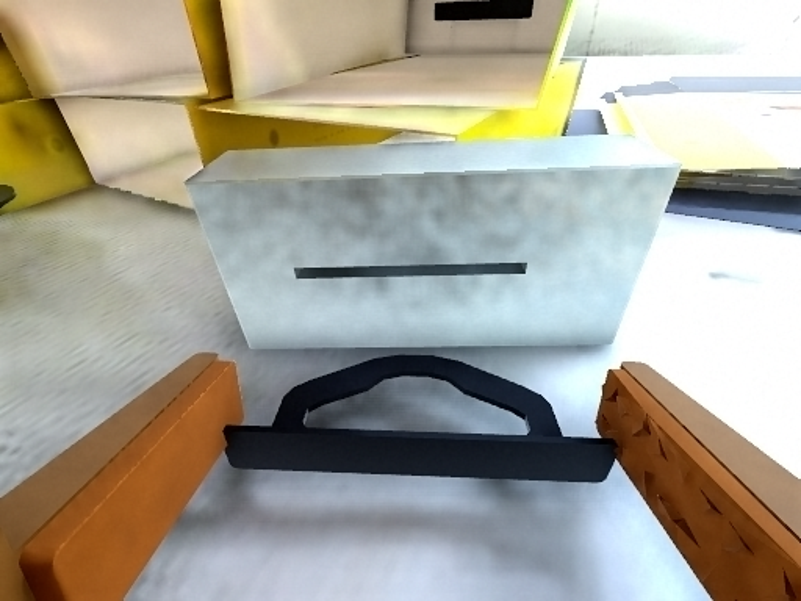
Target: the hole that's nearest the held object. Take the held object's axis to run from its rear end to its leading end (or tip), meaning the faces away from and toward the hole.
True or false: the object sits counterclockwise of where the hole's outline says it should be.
False.
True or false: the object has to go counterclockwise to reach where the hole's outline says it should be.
True.
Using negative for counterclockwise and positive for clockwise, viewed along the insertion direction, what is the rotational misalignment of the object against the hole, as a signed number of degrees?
+2.4°
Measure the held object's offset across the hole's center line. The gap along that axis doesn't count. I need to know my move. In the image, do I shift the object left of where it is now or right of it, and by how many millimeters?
Left of it, 1.9 mm
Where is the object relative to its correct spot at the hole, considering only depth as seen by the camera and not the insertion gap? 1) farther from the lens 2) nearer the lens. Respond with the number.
1
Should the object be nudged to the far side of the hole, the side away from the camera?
No
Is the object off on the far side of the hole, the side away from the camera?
Yes
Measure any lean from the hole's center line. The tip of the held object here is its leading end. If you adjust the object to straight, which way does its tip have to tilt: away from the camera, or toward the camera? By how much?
Toward the camera, 4.9 degrees
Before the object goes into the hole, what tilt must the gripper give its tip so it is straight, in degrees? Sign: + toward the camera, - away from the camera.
+4.9°
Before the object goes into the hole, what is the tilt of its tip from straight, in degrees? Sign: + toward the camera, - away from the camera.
-4.9°
